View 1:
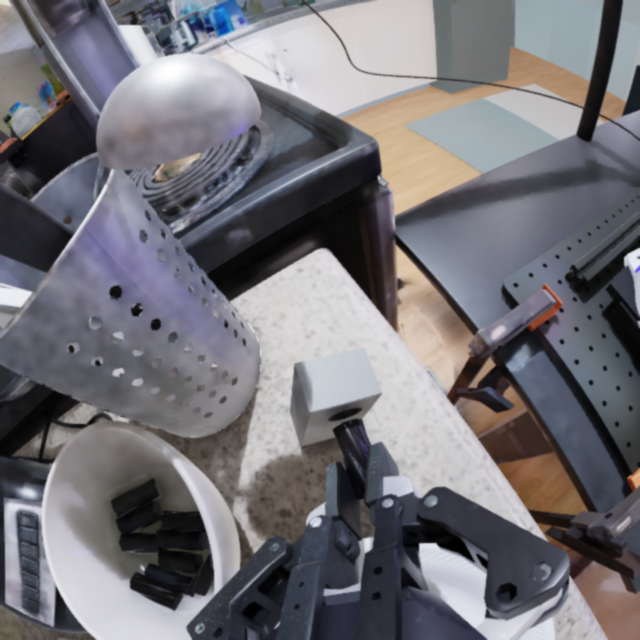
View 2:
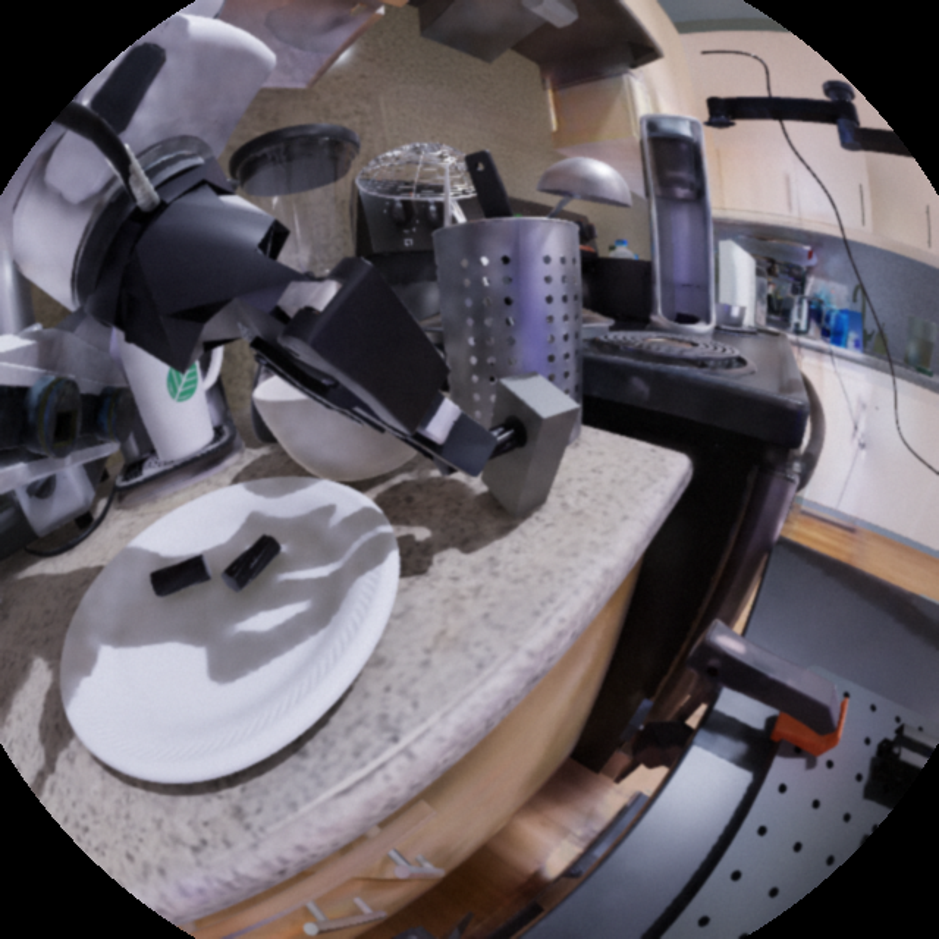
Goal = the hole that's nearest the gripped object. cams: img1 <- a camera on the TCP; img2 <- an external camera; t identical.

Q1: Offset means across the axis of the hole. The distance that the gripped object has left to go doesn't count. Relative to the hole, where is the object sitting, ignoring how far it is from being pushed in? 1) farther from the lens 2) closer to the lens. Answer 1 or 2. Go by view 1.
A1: 1

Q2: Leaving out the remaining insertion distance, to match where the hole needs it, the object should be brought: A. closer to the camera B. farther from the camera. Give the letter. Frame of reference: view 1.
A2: A
